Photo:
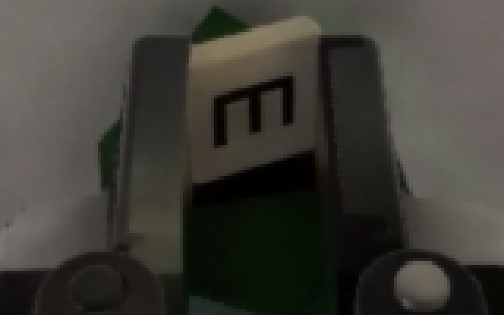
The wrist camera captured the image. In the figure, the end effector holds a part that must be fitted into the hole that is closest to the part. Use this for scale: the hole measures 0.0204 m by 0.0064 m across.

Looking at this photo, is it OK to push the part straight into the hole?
Not yet. Turn the part 15 degrees clockwise, as seen from its rear end. Then guide it straight in.
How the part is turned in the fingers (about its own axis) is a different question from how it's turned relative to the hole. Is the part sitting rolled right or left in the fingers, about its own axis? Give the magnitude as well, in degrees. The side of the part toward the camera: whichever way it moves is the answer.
right, 23 degrees
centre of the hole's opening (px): (253, 179)
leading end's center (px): (252, 157)
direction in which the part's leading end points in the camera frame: [0.01, 0.88, 0.47]
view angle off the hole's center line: 46 degrees
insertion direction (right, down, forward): [0.03, 0.87, 0.49]
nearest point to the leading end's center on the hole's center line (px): (252, 156)
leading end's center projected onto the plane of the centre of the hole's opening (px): (253, 180)
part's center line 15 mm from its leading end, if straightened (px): (248, 66)
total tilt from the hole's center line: 2 degrees
